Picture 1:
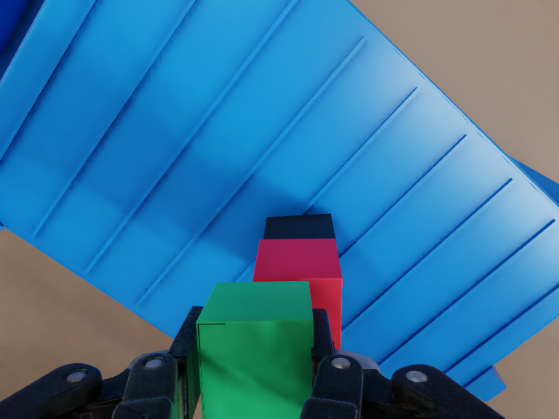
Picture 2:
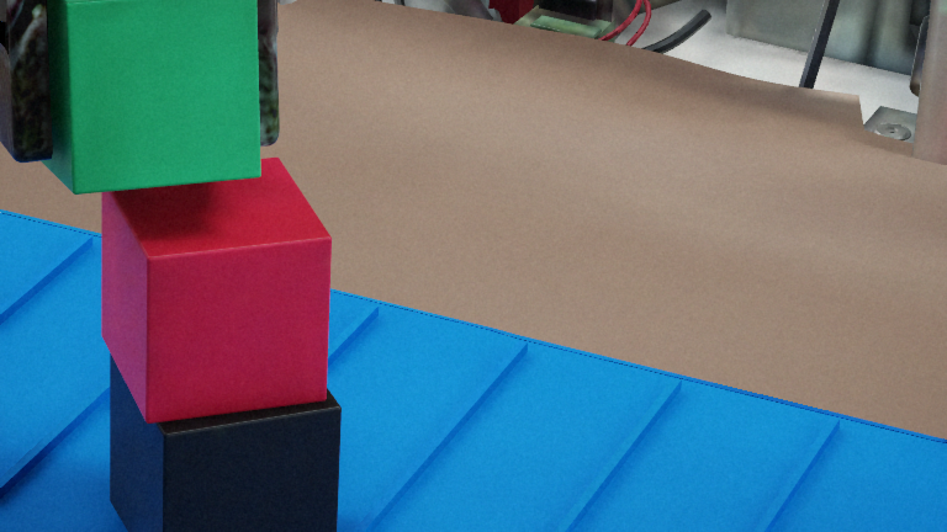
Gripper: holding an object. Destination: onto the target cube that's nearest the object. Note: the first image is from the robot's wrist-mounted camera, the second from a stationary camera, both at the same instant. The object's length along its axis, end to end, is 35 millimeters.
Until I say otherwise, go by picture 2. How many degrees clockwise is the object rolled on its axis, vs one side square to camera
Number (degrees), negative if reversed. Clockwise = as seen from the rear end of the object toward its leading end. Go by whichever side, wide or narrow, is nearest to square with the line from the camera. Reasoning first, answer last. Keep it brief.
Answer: Across its leading end, its midline runs from (51, 173) to (235, 156)
Square to the camera, that would run from (48, 167) to (238, 162)
So it's rolled about 14° anticlockwise
=> -14

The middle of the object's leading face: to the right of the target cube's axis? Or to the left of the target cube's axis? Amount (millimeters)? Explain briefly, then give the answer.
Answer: Leading end at (144, 164), target cube at (215, 205)
Gap along the axis ≈ 8.8 mm
Pushed straight on, it lands at (143, 207)
Its miss has a component of 71.6 px to the left
Scale that way ≈ 5.37 px/mm
Offset = 71.6 / 5.37 = 13.3 mm
=> 13.3 mm left

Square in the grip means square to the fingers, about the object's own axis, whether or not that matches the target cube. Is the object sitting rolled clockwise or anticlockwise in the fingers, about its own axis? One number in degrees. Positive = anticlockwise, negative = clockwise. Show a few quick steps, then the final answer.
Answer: Across its leading end, its midline runs from (51, 173) to (235, 156)
Square in the fingers, that would run from (51, 173) to (235, 156)
So it's rolled about 0°
=> 0

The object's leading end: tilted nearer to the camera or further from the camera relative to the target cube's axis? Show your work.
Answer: If it were straight, the object would be seen about 64° from end-on
It's seen about 76° from end-on
Its rear end leans 76 - 64 = 12° further from the camera, so its leading end points nearer to the camera
=> nearer

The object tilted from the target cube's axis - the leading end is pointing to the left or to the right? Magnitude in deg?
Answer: 2 deg right

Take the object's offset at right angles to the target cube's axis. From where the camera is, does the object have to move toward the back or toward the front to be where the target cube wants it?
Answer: back

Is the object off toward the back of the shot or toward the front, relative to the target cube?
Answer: Toward the front
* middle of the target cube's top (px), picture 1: (298, 316)
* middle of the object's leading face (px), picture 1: (263, 324)
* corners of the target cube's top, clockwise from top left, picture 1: (251, 278), (343, 277), (341, 351), (256, 351)
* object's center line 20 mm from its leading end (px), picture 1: (260, 350)
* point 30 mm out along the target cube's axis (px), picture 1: (298, 369)
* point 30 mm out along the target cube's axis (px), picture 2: (218, 59)
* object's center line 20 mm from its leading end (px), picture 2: (140, 59)
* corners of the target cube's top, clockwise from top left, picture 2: (100, 174), (279, 155), (333, 237), (147, 258)
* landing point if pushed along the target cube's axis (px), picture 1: (265, 311)
